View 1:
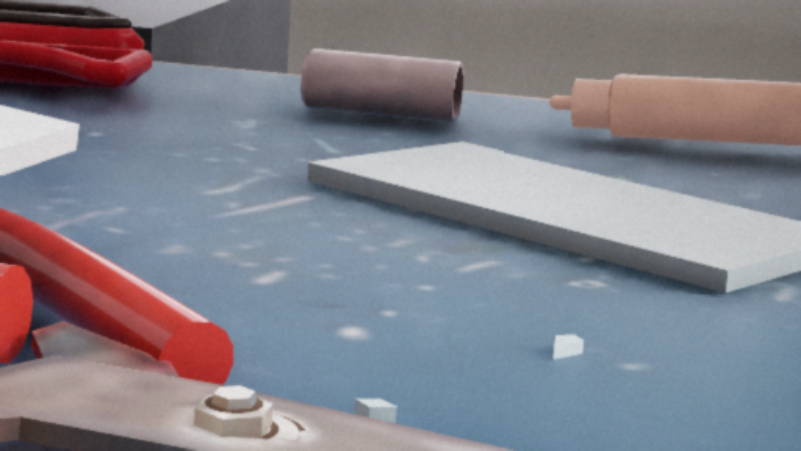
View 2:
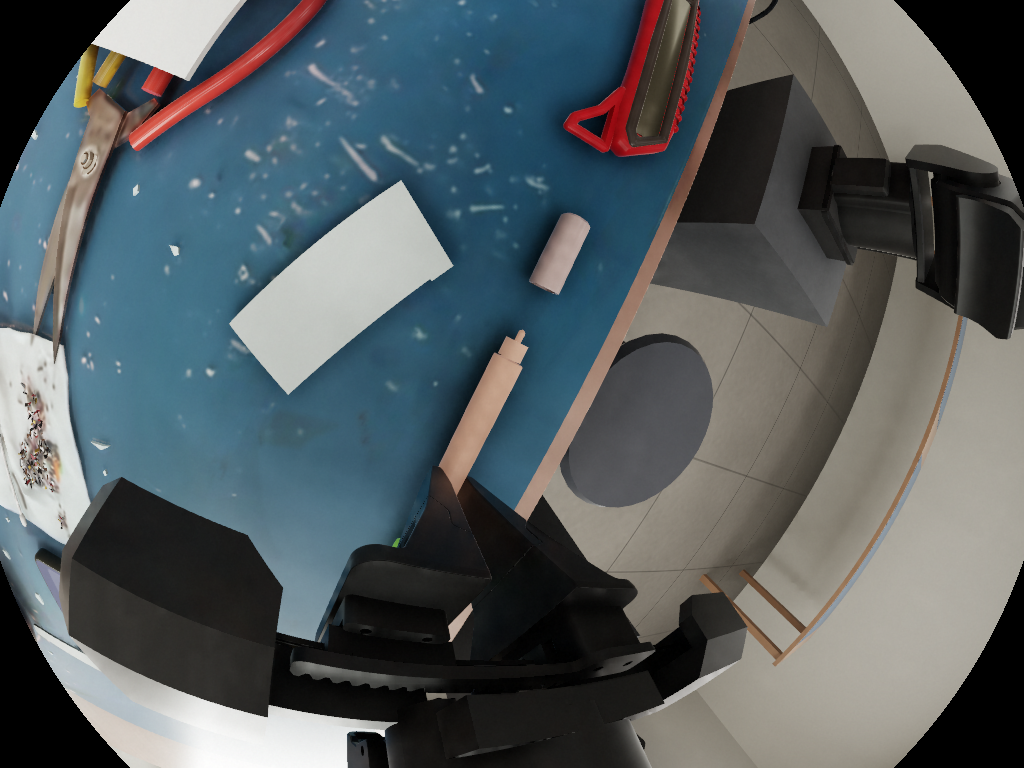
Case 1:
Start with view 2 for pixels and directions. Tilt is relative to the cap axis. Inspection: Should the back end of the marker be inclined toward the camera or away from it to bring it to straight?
The back end should be inclined 4° away from the camera.
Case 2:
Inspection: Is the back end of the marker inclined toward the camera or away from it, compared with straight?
The back end is inclined 4° toward the camera.
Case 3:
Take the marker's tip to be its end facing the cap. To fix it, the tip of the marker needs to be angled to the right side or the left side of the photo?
It needs to be angled to the left side.
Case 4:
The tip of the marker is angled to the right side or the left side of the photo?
It is angled to the right side.
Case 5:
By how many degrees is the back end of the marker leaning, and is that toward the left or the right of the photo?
2°, toward the left.
